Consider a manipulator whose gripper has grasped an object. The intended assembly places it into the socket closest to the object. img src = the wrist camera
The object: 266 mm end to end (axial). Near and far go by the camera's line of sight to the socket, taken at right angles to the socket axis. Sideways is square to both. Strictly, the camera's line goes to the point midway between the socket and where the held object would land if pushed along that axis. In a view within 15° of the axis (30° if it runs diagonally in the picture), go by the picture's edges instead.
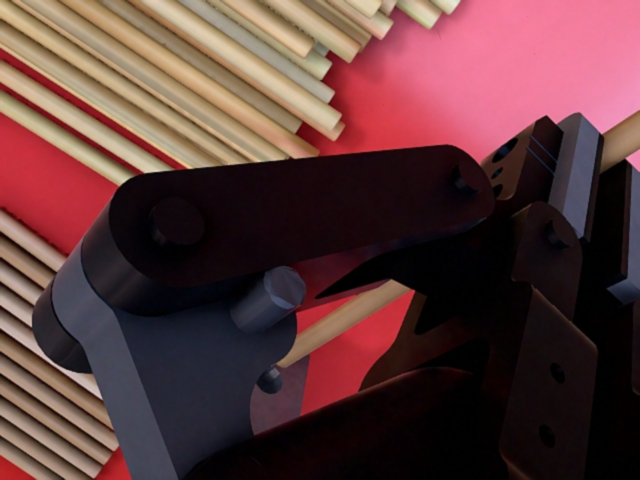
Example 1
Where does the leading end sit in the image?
(281, 358)
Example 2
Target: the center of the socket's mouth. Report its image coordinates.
(268, 379)
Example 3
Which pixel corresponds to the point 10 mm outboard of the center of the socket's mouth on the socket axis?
(284, 366)
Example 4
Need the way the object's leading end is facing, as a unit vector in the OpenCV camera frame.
[-0.57, 0.46, 0.68]
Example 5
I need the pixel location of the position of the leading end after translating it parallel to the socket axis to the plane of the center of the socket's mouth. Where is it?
(277, 361)
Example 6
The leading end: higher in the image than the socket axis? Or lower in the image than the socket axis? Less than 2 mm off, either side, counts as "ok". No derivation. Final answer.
higher
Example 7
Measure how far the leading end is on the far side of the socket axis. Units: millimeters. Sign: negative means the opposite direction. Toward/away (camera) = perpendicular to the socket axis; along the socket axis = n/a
7
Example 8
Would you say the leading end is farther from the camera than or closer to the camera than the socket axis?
farther
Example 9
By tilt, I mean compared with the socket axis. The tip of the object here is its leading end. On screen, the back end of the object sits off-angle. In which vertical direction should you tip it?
Up
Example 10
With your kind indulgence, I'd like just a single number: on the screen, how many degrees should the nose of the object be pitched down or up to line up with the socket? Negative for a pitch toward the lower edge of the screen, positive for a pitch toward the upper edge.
-4°
